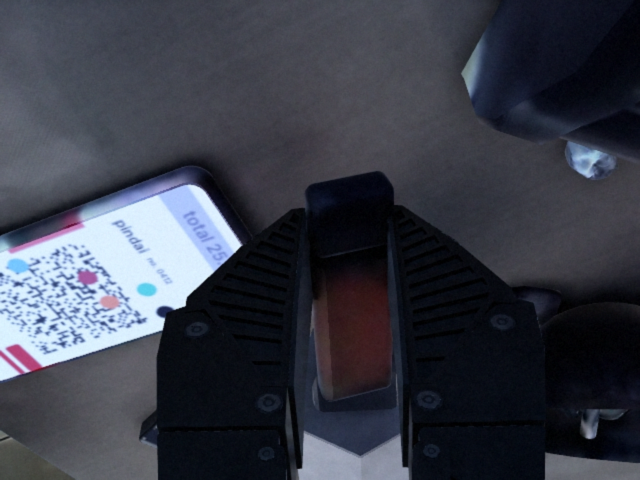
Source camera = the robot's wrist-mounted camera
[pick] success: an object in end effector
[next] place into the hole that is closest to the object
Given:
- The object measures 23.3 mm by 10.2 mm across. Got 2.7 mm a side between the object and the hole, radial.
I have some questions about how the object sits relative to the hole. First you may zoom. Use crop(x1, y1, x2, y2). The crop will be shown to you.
crop(200, 200, 480, 480)
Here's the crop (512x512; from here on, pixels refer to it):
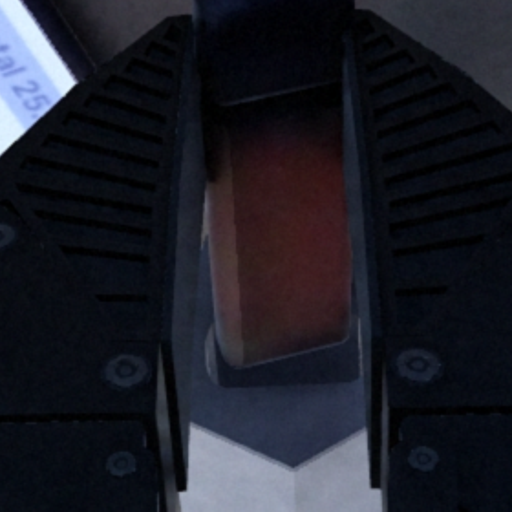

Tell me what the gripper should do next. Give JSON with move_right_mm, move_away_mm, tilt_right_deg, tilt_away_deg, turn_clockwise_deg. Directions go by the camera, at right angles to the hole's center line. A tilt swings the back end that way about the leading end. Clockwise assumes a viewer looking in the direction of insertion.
{"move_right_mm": 0.4, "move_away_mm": -0.2, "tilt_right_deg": -1, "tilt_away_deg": -1, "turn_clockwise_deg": 14}

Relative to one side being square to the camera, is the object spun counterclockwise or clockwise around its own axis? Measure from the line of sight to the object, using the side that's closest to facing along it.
Counterclockwise

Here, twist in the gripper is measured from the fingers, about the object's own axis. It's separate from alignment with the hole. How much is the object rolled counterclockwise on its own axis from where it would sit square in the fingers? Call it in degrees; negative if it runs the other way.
16.0
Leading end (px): (283, 341)
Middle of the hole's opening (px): (286, 348)
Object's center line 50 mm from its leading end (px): (277, 136)
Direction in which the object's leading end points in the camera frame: [0.05, 0.75, 0.66]
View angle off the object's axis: 37.8°
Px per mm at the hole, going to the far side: 4.6
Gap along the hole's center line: 2 mm
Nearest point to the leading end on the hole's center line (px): (286, 342)
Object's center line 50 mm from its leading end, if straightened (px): (272, 139)
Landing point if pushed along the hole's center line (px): (284, 347)
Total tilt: 1.1°
